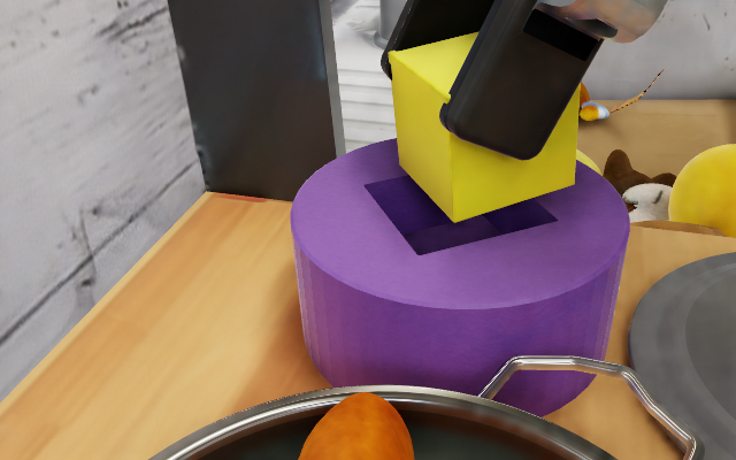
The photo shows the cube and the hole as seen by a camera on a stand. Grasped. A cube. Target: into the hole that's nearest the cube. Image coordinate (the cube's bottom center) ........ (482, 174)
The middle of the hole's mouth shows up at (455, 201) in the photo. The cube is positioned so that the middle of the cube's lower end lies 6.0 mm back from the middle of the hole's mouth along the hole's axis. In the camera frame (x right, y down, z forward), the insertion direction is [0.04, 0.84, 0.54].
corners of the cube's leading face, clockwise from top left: (399, 165), (507, 132), (575, 184), (453, 224)
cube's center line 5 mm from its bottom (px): (482, 155)
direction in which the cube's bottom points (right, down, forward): [0.12, 0.81, 0.57]
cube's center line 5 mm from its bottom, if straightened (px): (483, 154)
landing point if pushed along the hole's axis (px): (481, 196)

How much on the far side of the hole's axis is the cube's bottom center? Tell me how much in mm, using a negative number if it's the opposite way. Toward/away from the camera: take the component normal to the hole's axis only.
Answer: 2.8

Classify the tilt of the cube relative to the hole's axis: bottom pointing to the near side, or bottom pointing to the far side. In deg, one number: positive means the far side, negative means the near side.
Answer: 3

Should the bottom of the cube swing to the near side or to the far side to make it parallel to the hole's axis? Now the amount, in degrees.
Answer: near side, 3°

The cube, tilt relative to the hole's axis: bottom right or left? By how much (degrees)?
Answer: right, 4°

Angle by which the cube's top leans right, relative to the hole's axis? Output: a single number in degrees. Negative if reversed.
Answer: -4
